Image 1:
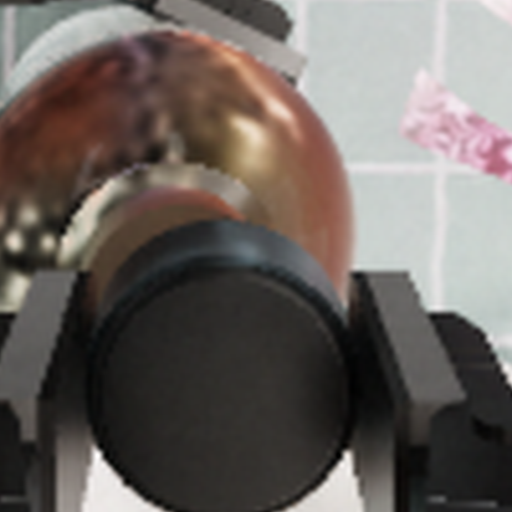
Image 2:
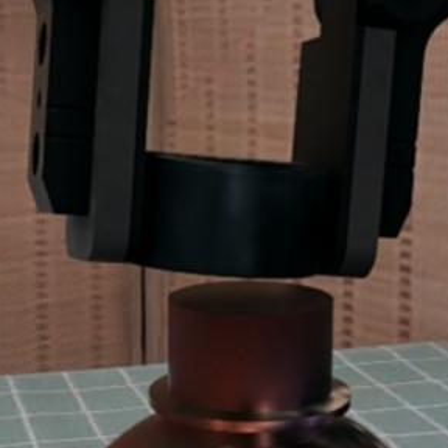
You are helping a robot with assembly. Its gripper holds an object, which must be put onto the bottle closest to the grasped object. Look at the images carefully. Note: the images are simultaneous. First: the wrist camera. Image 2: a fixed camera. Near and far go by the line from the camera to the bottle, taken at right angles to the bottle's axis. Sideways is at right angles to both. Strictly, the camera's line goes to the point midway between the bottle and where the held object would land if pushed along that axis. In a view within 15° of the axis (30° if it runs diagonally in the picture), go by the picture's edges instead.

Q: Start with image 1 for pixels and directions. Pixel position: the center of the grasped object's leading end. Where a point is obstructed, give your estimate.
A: [220, 343]

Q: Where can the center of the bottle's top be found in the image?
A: [181, 306]

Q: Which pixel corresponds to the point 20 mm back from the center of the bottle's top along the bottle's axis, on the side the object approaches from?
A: [197, 353]

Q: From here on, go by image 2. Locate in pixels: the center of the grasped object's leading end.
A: [217, 265]

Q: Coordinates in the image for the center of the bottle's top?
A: [250, 297]

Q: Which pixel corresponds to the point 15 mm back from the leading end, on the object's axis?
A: [225, 167]

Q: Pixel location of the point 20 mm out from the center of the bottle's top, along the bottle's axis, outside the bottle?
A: [252, 165]

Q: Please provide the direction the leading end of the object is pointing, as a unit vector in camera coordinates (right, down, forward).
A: [-0.08, 0.99, 0.07]

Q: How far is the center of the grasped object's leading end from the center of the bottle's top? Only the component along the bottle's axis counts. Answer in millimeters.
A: 4.4 mm

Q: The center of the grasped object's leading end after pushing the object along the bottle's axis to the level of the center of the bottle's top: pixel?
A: [217, 293]

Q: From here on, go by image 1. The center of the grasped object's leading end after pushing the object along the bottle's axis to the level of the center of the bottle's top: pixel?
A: [216, 333]

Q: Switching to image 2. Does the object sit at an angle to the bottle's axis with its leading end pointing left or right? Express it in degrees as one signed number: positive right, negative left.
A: -4

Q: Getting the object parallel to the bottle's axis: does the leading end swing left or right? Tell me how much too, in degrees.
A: Right, 4°

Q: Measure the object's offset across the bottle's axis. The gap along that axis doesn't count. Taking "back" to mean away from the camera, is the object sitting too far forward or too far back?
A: too far back

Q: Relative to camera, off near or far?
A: Far

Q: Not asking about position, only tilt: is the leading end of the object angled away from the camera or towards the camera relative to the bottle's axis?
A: Towards

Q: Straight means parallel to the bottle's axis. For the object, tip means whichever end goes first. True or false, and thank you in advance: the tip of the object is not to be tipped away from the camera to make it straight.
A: False

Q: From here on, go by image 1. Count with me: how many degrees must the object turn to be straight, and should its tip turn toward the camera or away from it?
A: 2 degrees, away from the camera.

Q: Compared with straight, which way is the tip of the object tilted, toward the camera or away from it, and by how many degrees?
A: Toward the camera, 2°

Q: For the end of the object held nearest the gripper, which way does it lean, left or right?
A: left

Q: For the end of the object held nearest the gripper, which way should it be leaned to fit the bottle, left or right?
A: right
